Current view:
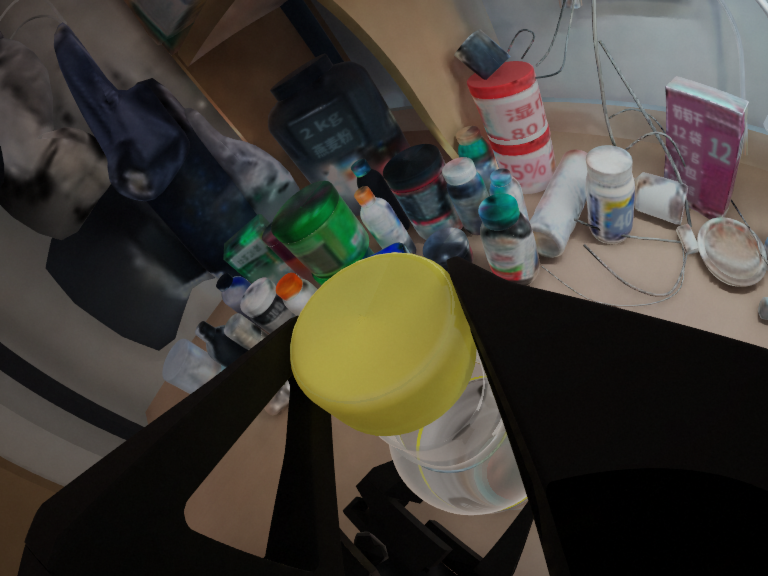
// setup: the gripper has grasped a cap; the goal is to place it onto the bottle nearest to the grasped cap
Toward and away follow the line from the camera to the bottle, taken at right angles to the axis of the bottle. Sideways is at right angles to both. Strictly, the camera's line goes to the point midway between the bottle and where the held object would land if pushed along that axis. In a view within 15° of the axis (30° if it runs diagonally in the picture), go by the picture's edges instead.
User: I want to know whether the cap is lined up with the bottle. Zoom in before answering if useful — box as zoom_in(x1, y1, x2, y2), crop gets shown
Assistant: zoom_in(340, 220, 610, 490)
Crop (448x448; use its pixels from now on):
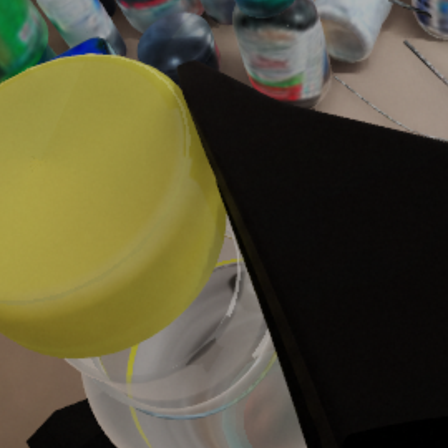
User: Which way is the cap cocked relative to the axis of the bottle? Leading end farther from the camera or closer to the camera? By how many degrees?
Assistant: 0°
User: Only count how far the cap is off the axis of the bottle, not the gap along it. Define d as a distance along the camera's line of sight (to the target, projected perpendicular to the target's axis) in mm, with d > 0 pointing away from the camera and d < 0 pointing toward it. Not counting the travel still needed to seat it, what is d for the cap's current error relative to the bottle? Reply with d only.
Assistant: 4.1
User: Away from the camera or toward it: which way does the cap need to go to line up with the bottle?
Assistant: toward
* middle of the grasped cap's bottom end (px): (92, 229)
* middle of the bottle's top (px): (136, 275)
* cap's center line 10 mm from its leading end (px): (66, 195)
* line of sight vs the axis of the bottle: 30°
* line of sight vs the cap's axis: 37°
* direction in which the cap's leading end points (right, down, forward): [0.39, 0.63, 0.67]
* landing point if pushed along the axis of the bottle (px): (123, 258)
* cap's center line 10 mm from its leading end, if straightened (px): (61, 200)
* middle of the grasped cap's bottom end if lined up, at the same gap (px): (105, 247)
